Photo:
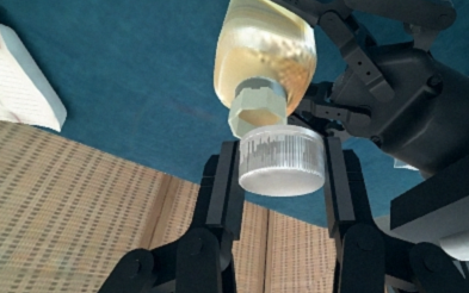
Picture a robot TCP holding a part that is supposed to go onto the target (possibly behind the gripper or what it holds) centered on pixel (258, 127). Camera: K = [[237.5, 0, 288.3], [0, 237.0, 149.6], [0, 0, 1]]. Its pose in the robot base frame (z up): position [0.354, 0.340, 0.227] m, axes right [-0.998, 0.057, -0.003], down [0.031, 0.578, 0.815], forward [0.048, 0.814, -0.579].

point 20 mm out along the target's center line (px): (254, 159)
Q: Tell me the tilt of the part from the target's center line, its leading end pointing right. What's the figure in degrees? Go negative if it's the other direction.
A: -2
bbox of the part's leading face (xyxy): [240, 124, 323, 163]
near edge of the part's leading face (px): (286, 123)
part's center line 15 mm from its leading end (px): (281, 178)
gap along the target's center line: 19 mm
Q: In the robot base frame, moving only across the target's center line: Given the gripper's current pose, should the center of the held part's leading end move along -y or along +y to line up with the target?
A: +y
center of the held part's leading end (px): (282, 146)
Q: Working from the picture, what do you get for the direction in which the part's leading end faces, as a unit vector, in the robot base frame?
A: [0.00, -0.15, -0.99]
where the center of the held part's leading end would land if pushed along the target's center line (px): (282, 115)
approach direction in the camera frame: [0.00, -0.82, 0.58]
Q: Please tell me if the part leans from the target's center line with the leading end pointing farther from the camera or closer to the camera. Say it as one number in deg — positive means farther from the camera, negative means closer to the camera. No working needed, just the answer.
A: -9
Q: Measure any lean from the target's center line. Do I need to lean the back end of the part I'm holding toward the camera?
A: Yes.
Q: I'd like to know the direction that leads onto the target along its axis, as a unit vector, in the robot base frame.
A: [0.00, 0.00, -1.00]
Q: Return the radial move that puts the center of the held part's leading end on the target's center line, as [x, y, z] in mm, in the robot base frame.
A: [13.6, 8.5, 0.0]
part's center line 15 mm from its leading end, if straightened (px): (281, 176)
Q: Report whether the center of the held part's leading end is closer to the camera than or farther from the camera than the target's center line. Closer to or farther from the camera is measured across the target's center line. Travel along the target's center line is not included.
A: closer
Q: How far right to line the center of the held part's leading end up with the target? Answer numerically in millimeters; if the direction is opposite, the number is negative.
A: -12
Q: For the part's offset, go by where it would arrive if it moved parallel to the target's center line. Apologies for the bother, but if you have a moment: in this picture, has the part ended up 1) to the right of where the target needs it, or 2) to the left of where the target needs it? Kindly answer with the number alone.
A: 1
